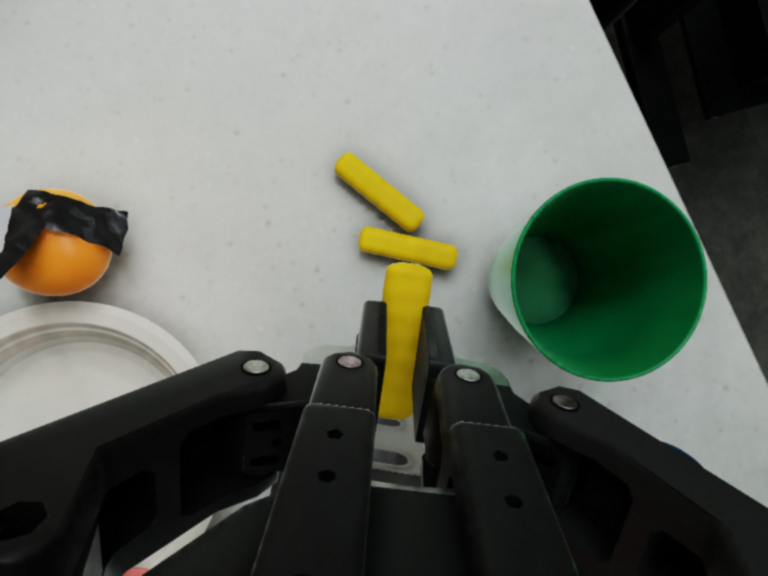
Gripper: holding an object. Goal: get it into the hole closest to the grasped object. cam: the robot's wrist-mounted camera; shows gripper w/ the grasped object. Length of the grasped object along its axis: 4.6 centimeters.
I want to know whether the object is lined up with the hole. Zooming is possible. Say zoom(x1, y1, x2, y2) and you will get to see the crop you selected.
zoom(280, 240, 560, 520)
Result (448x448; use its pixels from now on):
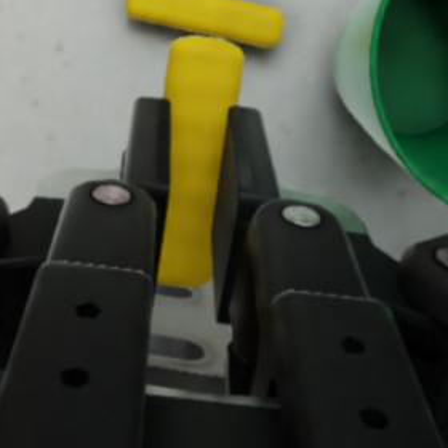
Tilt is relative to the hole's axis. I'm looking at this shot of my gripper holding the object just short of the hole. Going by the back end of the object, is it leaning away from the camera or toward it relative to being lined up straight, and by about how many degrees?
Toward the camera, 4°
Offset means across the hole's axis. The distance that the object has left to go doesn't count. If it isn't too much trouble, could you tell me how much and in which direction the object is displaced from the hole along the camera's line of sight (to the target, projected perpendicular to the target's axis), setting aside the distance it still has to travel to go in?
3.8 mm toward the camera
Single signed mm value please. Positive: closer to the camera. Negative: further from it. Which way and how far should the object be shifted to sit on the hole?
-3.8
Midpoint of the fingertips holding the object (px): [192, 149]
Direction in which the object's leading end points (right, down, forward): [-0.13, 0.99, 0.07]
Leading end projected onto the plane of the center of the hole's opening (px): [163, 352]
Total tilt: 4°
